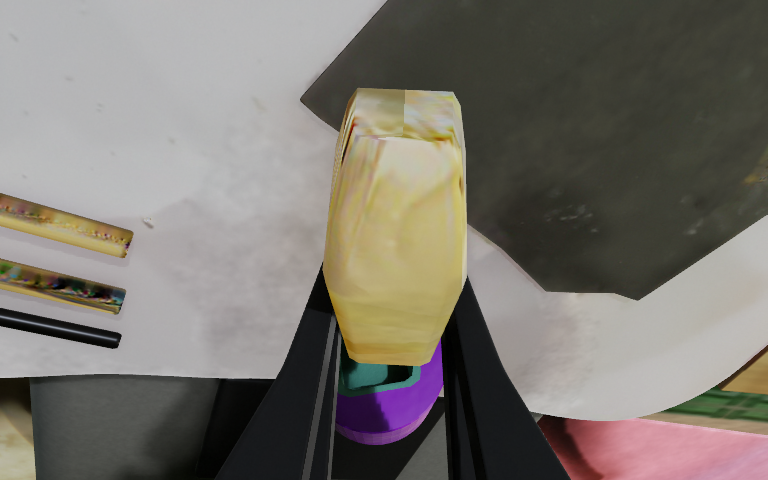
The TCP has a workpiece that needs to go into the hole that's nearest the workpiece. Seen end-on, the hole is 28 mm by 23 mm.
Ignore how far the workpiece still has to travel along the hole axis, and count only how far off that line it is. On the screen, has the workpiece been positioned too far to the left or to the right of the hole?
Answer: It has been positioned too far to the right.

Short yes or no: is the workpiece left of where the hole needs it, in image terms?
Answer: No

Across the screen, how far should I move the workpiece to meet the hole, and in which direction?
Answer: 5.7 mm to the left

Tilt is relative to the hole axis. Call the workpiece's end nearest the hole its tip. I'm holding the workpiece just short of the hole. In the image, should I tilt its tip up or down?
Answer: Down

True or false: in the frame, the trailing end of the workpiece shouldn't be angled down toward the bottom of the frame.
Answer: True

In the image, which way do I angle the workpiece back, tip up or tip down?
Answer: Tip down

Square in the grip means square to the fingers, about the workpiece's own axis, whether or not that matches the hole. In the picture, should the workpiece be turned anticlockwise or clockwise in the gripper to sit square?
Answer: anticlockwise

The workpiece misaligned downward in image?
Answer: Yes

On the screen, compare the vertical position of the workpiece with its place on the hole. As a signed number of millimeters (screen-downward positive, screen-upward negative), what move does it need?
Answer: -1.5 mm

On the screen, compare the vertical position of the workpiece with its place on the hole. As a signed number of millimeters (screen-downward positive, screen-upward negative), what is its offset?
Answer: +1.5 mm

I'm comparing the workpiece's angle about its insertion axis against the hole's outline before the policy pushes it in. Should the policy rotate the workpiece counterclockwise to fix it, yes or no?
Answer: Yes.
